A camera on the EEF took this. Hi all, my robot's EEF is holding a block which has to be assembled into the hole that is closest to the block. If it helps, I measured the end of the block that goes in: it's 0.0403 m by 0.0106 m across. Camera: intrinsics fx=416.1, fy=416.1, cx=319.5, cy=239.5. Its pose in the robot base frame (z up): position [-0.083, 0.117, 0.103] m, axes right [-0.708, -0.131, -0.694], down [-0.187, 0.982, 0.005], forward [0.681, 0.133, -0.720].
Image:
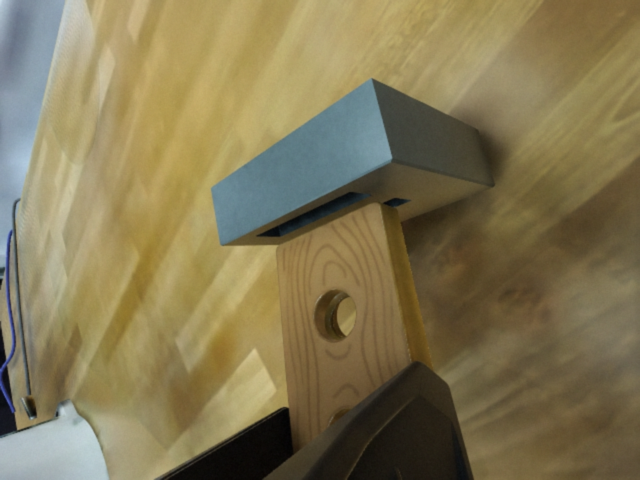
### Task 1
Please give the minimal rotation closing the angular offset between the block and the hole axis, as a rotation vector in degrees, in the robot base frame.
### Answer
[-9, -5, -4]
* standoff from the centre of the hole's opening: 0.40 cm
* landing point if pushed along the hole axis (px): (328, 212)
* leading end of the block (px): (331, 225)
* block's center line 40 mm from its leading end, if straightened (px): (361, 360)
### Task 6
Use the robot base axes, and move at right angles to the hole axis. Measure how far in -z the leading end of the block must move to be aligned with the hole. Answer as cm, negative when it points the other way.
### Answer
-0.36
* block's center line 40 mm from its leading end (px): (351, 362)
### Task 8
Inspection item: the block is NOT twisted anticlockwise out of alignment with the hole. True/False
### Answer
True
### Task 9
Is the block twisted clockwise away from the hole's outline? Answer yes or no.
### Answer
Yes
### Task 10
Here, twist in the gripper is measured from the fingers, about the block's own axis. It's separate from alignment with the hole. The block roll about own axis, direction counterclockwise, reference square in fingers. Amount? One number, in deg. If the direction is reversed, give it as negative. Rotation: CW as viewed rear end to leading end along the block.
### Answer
0
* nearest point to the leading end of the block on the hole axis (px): (312, 229)
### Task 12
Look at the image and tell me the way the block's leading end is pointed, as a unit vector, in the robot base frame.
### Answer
[0.51, -0.84, -0.18]
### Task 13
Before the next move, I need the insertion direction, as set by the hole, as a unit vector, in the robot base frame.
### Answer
[0.46, -0.89, 0.00]
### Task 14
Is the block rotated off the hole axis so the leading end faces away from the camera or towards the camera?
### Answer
away
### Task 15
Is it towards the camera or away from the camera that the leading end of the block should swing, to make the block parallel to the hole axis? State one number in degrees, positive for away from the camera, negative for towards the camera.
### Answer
-10
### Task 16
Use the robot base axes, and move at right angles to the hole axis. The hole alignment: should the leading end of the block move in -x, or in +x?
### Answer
+x
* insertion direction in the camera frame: [-0.21, -0.96, 0.19]
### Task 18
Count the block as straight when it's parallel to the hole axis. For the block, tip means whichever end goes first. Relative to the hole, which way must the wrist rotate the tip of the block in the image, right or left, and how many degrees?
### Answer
Left, 4 degrees
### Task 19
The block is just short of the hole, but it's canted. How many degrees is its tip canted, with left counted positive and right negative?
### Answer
-4°
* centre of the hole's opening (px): (309, 217)
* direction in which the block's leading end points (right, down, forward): [-0.13, -0.92, 0.36]
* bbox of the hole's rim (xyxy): [254, 191, 373, 236]
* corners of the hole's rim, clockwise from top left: (254, 236), (348, 191), (373, 194), (280, 236)
